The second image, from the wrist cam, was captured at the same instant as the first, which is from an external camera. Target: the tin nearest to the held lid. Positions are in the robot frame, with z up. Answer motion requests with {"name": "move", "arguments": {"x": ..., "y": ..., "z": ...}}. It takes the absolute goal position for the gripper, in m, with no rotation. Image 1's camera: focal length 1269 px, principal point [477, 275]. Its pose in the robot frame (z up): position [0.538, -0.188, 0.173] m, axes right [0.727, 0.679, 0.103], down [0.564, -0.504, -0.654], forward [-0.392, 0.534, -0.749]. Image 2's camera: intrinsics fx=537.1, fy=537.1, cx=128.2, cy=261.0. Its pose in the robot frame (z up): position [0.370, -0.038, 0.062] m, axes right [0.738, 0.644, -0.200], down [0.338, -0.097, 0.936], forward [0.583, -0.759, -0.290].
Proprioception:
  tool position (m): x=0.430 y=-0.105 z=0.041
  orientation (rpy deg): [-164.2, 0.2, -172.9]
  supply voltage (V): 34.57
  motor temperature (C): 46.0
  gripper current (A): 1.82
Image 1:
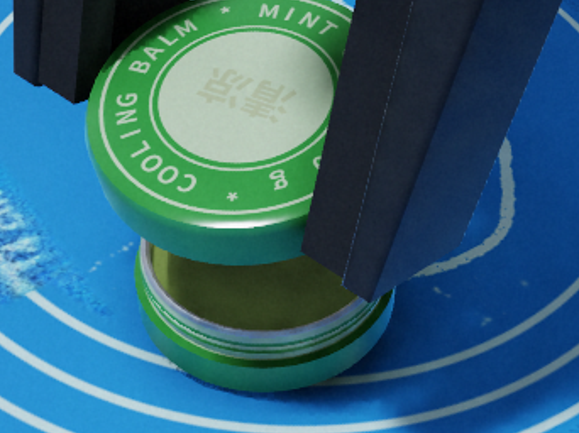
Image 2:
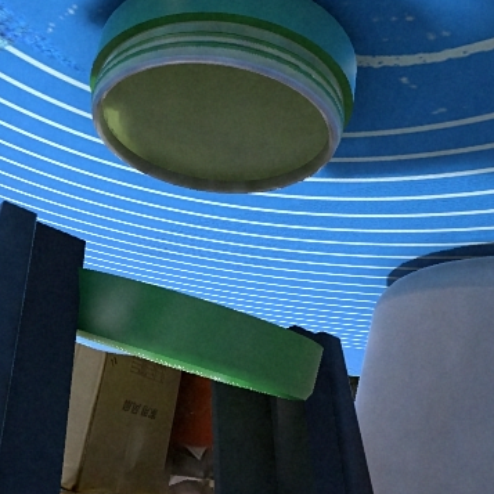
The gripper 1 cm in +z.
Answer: {"name": "move", "arguments": {"x": 0.430, "y": -0.105, "z": 0.051}}
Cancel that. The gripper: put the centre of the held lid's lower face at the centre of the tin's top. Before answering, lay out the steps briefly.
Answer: Now at x=0.430 y=-0.105 z=0.041
Move by x=-0.003 y=0.004 z=-0.028
x: 0.430 - 0.003 = 0.427
y: -0.105 + 0.004 = -0.101
z: 0.041 - 0.028 = 0.013
So: {"name": "move", "arguments": {"x": 0.427, "y": -0.101, "z": 0.013}}
